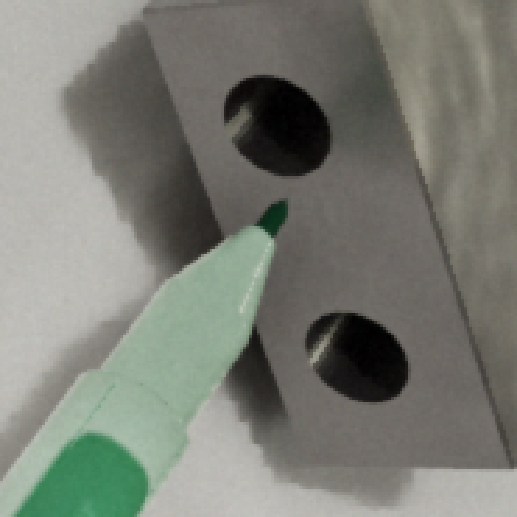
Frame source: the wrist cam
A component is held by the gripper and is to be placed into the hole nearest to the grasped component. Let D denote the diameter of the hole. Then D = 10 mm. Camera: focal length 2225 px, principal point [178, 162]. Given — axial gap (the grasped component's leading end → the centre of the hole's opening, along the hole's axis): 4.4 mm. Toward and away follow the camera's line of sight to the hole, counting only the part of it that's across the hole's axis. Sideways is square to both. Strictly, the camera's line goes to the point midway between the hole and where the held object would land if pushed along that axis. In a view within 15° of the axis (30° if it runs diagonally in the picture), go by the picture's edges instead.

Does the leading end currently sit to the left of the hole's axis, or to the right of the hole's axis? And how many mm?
4.4 mm right
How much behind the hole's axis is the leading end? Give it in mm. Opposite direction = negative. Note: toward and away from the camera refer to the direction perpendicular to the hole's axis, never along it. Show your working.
Leading end at [289, 196], hole at [276, 126]
Gap along the axis ≈ 4.4 mm
Pushed straight in, it lands at [309, 169]
Its miss has a component of 13.1 px away from the viewer
Scale that way ≈ 8.89 px/mm
Offset = 13.1 / 8.89 = 1.5 mm
Answer: 1.5
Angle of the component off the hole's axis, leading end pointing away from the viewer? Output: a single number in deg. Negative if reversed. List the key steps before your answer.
If it were straight, the component would be seen about 42° from end-on
It's seen about 57° from end-on
Its back end leans 57 - 42 = 15° away from the viewer, so its leading end points toward the viewer
Answer: -15
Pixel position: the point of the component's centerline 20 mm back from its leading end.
[166, 368]
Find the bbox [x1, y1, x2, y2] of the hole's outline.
[223, 76, 330, 176]
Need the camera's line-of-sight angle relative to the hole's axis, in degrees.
40
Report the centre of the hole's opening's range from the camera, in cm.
19.0 cm
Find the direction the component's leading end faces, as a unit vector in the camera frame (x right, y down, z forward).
[0.52, -0.68, 0.53]
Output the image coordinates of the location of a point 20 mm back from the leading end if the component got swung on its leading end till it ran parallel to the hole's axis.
[186, 333]
